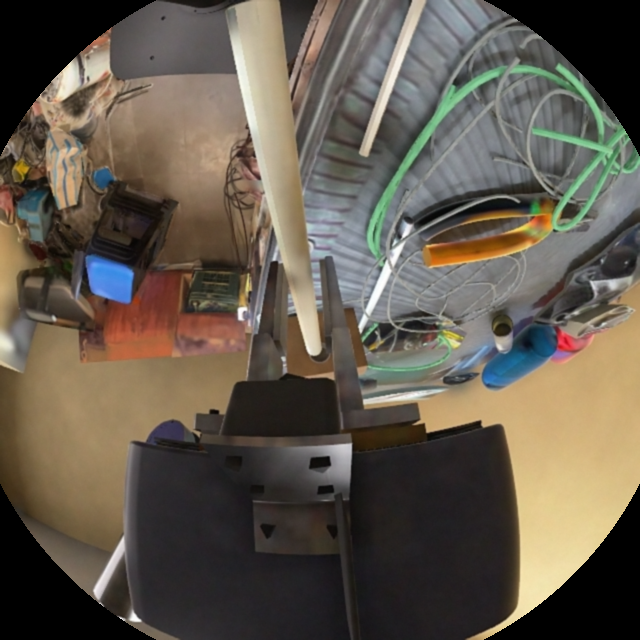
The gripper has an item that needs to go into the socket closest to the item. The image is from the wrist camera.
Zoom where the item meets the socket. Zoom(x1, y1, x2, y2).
zoom(280, 300, 380, 400)
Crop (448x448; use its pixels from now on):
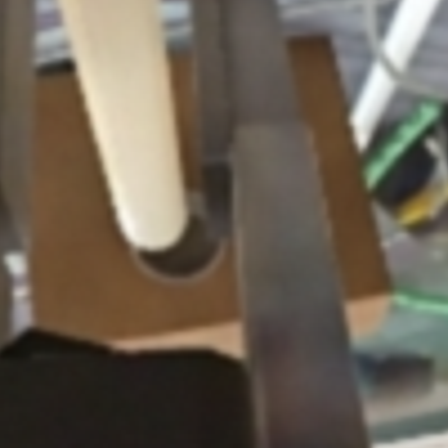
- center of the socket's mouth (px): [177, 235]
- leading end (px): [153, 219]
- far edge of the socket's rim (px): [170, 193]
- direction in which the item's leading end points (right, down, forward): [0.05, 0.45, 0.89]
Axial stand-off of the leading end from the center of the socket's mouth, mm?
Hard to tell at this size: probably 0 to 18 mm. A closer look would settle it.
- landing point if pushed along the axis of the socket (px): [154, 223]
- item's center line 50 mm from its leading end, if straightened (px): [135, 125]
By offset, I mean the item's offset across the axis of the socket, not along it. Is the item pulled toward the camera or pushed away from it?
pushed
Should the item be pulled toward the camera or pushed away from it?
pulled
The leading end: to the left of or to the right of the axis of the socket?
left
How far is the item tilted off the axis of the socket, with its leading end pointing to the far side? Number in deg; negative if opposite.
0
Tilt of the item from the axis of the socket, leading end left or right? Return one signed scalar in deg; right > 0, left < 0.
0
